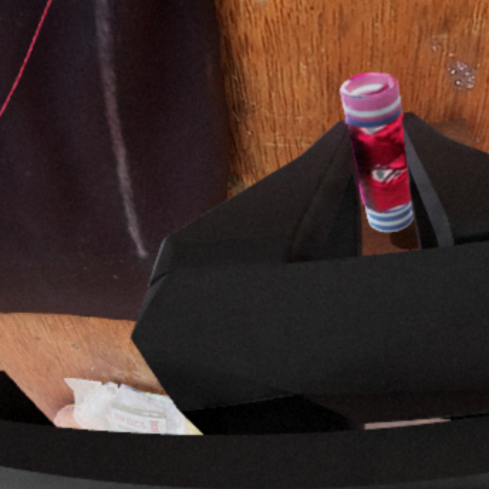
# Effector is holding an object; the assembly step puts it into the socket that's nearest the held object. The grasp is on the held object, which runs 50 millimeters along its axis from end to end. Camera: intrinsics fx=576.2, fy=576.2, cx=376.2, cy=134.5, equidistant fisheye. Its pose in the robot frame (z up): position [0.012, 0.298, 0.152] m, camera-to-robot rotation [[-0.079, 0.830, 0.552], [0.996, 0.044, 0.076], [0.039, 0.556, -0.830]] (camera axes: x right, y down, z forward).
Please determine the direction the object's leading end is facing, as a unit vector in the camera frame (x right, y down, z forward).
[0.12, 0.70, 0.70]
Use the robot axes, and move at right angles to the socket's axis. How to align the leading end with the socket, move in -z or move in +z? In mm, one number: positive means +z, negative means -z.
-0.8
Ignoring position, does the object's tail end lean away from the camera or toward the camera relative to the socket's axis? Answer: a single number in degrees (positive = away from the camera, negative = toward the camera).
-11
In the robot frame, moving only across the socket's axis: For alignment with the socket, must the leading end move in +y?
Yes
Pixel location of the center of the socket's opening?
(414, 234)
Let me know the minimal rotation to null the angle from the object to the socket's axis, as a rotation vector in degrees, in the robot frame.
[2, -10, 1]
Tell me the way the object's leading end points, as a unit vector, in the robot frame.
[0.96, 0.20, -0.19]
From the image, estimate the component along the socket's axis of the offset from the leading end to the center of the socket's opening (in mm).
8.6 mm
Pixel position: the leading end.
(391, 217)
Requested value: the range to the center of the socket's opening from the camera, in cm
17.2 cm
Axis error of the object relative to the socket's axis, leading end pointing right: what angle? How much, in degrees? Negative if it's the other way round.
0
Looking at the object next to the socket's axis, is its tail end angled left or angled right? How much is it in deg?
0 degrees
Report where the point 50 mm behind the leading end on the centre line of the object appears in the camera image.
(368, 84)
